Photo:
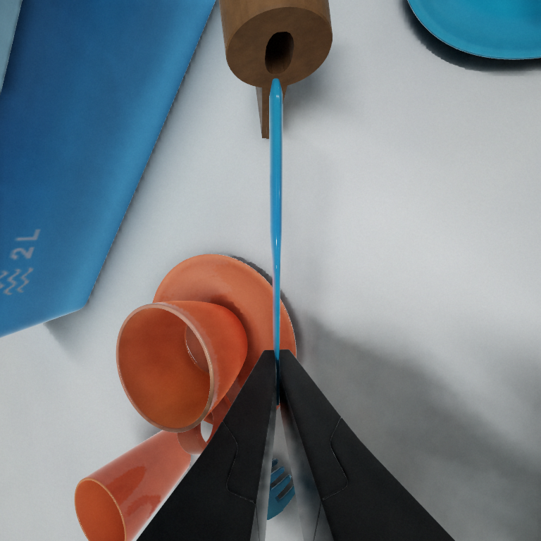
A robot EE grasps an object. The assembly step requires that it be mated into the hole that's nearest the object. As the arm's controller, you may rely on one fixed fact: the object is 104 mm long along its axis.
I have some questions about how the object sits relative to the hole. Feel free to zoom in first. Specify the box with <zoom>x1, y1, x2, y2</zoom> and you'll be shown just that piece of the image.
<zoom>120, 0, 430, 310</zoom>
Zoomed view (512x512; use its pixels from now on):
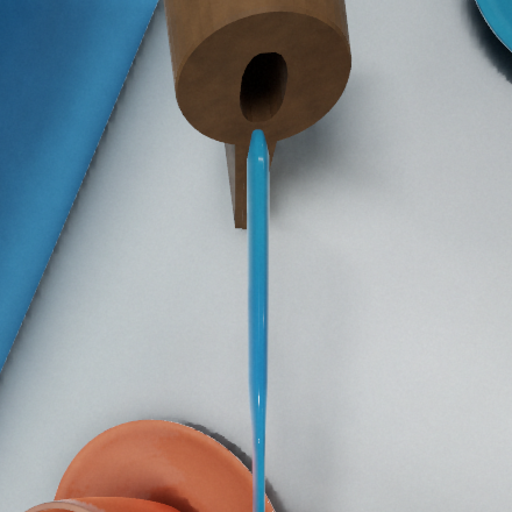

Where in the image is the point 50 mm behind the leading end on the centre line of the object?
x=257, y=414

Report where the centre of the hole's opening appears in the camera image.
x=263, y=90

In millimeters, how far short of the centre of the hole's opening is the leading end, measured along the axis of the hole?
10.3 mm

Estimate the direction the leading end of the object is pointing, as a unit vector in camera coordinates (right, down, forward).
[0.00, -0.98, -0.20]

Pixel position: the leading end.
x=257, y=133

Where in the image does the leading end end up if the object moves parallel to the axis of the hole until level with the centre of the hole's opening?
x=250, y=74

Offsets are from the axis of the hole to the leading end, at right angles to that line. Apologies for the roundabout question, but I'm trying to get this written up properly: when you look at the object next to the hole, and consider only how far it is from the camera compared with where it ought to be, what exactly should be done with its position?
Move it farther from the camera

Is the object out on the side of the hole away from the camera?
No

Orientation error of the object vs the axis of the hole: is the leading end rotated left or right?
right

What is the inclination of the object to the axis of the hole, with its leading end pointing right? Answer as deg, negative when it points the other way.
8.0

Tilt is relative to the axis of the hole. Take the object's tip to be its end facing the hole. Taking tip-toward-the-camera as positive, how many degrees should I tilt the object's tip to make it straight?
-9.4 degrees
